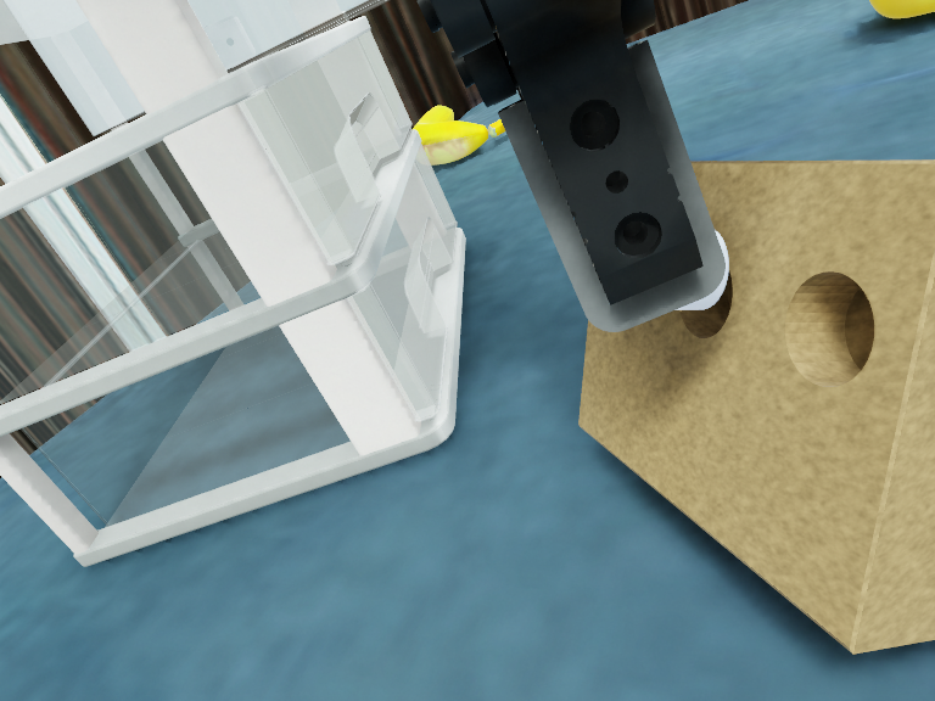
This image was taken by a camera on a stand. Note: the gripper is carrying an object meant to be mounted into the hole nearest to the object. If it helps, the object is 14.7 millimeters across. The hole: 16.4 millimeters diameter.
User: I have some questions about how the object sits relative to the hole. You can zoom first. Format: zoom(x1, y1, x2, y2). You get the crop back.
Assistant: zoom(560, 130, 840, 410)
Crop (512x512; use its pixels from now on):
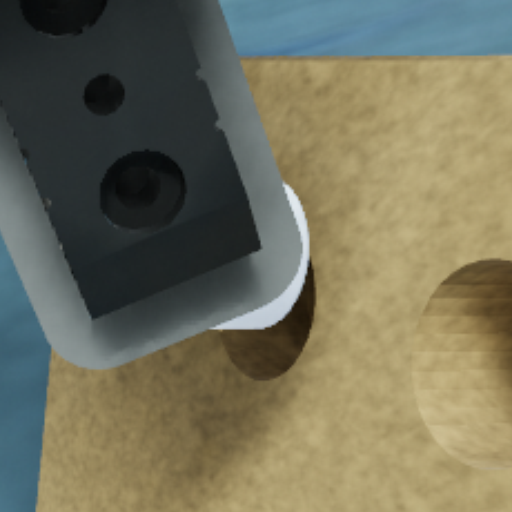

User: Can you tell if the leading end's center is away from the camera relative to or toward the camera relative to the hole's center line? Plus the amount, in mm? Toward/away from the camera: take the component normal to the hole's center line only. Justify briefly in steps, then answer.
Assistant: Leading end at (264, 252), hole at (262, 298)
Gap along the axis ≈ 2.1 mm
Pushed straight in, it lands at (283, 252)
Its miss has a component of 19.1 px toward the camera
Scale that way ≈ 6.18 px/mm
Offset = 19.1 / 6.18 = 3.1 mm
Answer: Toward, 3.1 mm

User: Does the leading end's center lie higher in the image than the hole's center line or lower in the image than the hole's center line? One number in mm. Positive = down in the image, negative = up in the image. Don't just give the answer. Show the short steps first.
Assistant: Leading end at (264, 252), hole at (262, 298)
Gap along the axis ≈ 2.1 mm
Pushed straight in, it lands at (283, 252)
Its miss has a component of 45.7 px up in the image
Scale that way ≈ 10.2 px/mm
Offset = 45.7 / 10.2 = 4.5 mm
Answer: -4.5
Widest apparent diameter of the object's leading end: 153 px
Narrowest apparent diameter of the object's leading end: 90 px
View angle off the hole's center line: 55°
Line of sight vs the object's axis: 56°
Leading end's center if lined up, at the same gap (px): (243, 298)
